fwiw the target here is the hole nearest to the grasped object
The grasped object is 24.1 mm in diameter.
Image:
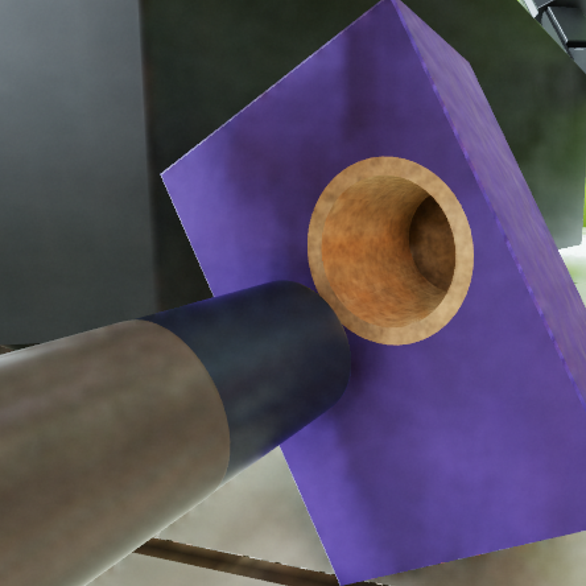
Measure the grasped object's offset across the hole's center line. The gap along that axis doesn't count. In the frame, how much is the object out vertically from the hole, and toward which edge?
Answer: 11.6 mm, toward the bottom edge

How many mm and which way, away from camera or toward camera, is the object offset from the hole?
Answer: 14.7 mm away from the camera.

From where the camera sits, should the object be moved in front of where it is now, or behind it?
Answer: in front

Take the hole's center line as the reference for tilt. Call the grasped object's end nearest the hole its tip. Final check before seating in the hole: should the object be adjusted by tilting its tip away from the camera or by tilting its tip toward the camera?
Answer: It should be adjusted by tilting its tip 4° away from the camera.

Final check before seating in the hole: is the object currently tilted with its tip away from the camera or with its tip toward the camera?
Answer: It is tilted with its tip 4° toward the camera.

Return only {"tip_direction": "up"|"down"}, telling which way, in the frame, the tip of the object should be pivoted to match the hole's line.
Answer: {"tip_direction": "down"}
